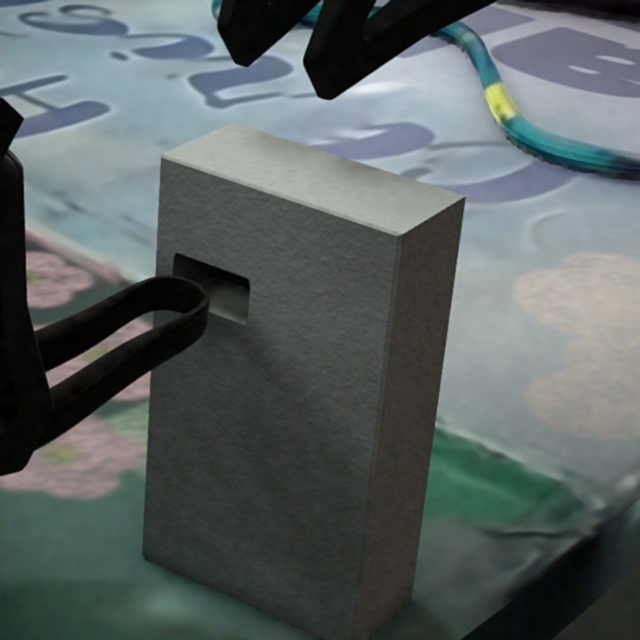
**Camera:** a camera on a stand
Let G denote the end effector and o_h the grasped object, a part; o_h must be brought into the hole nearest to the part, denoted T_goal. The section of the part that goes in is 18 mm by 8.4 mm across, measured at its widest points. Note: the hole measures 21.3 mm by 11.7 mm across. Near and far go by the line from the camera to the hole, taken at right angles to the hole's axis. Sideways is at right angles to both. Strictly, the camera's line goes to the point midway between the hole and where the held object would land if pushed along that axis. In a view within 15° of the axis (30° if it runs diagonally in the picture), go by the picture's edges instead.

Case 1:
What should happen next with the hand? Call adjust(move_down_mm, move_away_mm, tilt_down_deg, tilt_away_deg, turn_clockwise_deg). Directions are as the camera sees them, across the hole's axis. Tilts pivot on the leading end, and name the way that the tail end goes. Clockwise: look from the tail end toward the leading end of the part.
adjust(0.1, 0.2, 0, 0, -6)

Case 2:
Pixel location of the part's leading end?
(193, 297)

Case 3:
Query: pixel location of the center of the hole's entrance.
(210, 288)

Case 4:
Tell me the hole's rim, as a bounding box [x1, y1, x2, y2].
[171, 251, 250, 326]

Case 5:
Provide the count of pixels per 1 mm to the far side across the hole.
3.3

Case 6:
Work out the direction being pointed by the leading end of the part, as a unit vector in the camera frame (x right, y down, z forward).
[0.53, -0.34, 0.77]

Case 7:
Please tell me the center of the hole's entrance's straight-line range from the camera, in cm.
38.9 cm

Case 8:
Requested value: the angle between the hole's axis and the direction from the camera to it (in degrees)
42 degrees

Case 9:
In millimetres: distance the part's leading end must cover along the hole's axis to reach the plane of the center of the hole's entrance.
6.5 mm

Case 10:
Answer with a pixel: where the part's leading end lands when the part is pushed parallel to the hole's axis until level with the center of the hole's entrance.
(210, 287)
